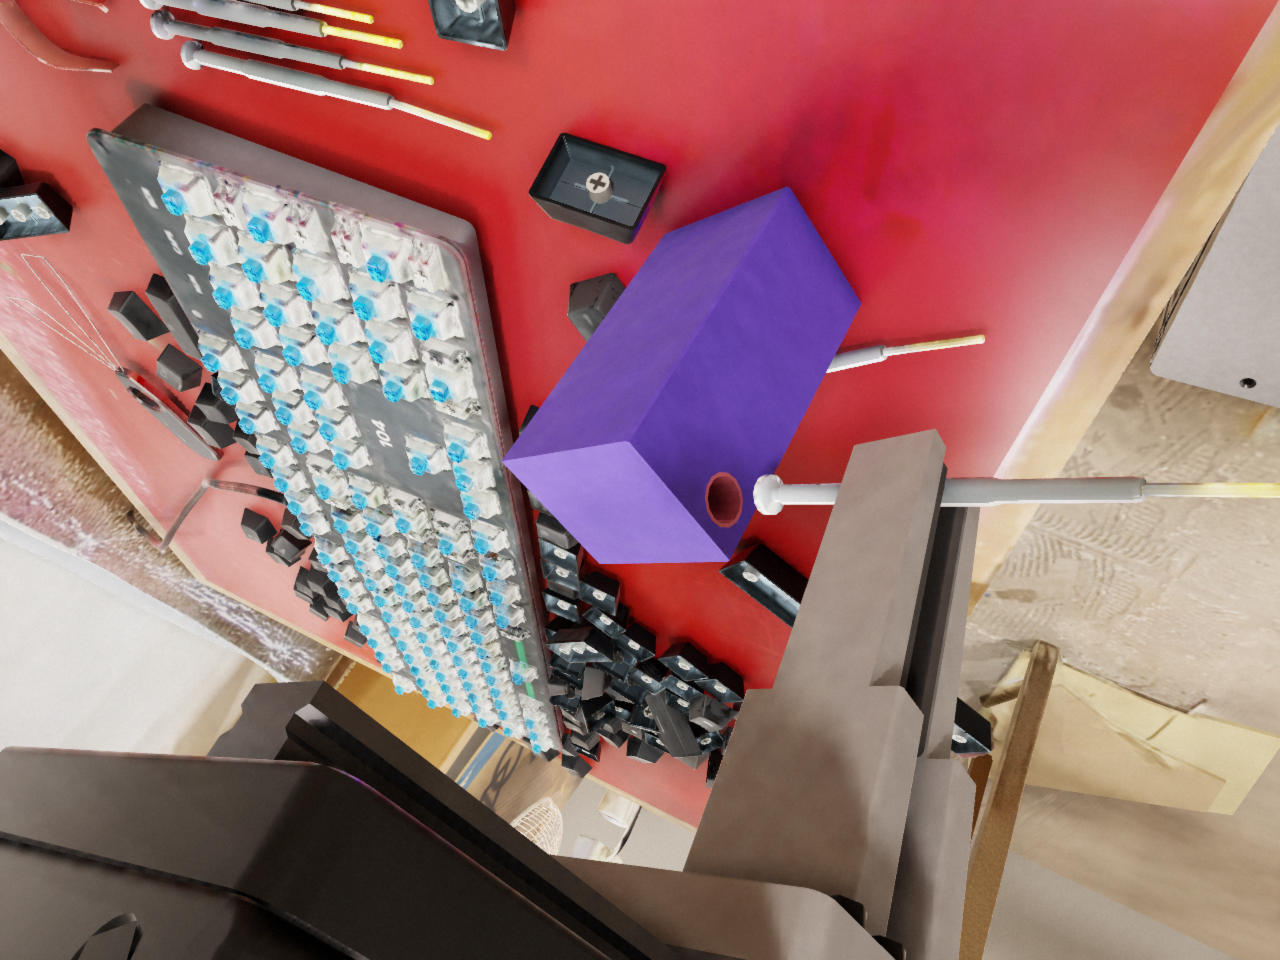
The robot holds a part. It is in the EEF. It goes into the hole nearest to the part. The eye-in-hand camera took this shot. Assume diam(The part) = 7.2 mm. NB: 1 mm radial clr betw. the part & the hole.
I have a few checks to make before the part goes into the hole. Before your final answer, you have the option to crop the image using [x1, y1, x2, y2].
[640, 370, 850, 580]
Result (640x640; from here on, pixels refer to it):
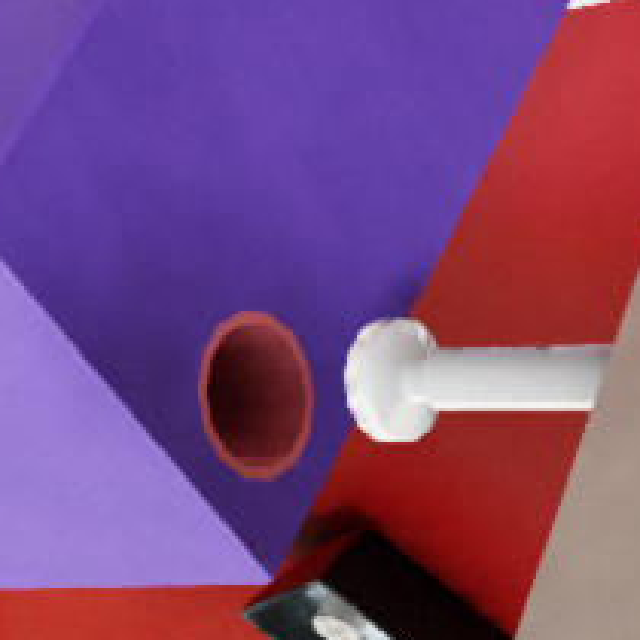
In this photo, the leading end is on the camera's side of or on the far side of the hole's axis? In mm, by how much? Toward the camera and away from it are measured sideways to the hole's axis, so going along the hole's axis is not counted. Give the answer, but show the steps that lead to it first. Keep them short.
Leading end at (379, 380), hole at (257, 395)
Gap along the axis ≈ 12.6 mm
Pushed straight in, it lands at (219, 393)
Its miss has a component of 36.9 px towards the camera
Scale that way ≈ 10.83 px/mm
Offset = 36.9 / 10.83 = 3.4 mm
So: camera's side, 3.4 mm
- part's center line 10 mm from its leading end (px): (519, 378)
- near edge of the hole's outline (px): (206, 399)
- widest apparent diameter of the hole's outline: 145 px
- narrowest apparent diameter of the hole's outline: 97 px
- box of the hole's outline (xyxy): [207, 323, 304, 467]
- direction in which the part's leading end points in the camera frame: [-0.69, 0.02, 0.72]
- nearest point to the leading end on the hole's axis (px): (416, 381)
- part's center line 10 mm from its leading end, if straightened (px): (518, 368)
